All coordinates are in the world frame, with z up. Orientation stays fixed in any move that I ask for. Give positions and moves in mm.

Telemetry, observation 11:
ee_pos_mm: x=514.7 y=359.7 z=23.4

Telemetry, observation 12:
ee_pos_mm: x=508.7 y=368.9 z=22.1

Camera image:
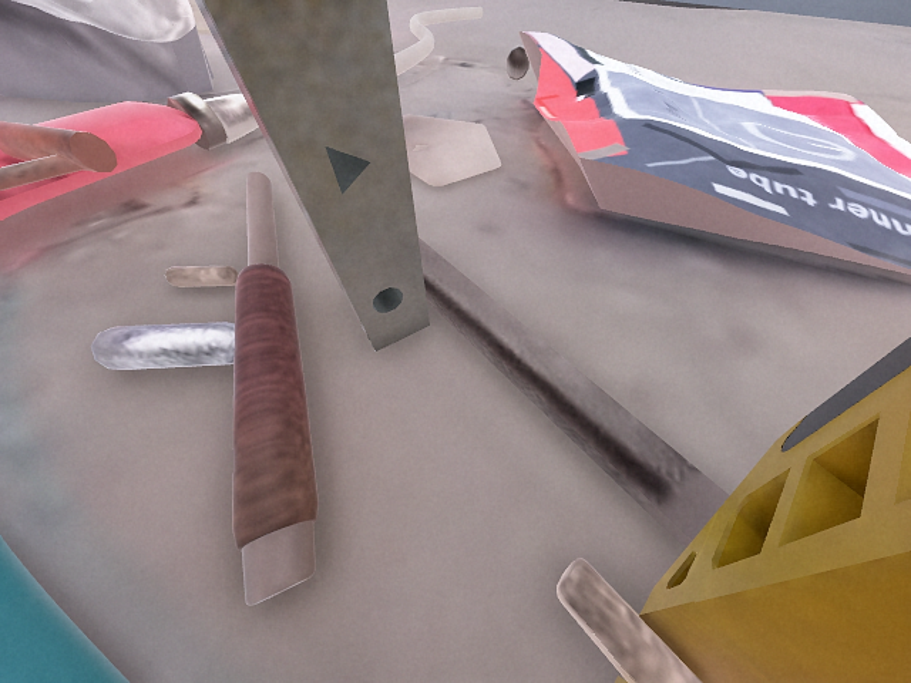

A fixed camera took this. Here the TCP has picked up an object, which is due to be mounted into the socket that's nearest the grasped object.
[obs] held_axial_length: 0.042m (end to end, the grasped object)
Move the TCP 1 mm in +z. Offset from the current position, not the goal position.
x=0.0 y=0.0 z=1.0
